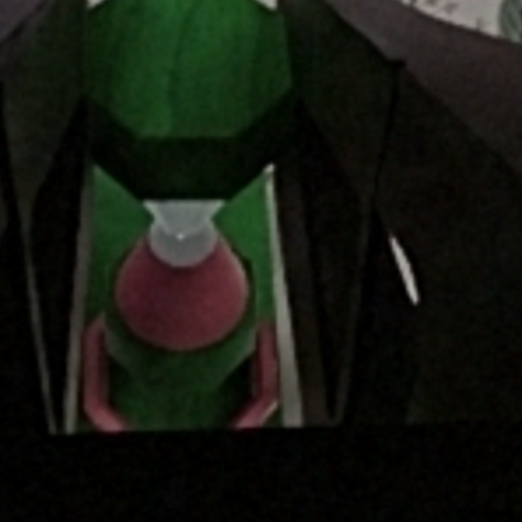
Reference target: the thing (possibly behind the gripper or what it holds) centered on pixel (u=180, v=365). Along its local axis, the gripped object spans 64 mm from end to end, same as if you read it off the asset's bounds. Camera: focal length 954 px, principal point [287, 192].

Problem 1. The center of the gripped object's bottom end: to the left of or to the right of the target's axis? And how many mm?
0.1 mm left

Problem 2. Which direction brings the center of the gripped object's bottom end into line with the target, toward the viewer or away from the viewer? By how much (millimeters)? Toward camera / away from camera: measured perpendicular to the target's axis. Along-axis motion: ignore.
2.3 mm toward

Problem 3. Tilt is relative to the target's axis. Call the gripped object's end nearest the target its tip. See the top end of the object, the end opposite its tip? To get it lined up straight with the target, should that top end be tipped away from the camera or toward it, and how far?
Toward the camera, 8 degrees.

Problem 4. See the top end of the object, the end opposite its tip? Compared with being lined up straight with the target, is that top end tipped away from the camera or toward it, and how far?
Away from the camera, 8 degrees.

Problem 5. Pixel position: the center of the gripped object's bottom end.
[181, 326]

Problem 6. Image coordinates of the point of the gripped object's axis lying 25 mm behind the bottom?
[182, 245]

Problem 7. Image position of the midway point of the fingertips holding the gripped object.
[182, 22]

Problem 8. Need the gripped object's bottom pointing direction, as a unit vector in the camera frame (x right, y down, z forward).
[-0.10, 0.55, 0.83]

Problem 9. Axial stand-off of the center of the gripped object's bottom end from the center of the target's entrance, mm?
Hard to tell from nearly end-on: probably 5 to 22 mm. A look from the side would help.

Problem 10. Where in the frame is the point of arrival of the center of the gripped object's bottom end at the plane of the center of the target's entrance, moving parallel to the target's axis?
[180, 352]

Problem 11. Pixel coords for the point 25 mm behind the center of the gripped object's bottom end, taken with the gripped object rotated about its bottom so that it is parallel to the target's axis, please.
[185, 269]
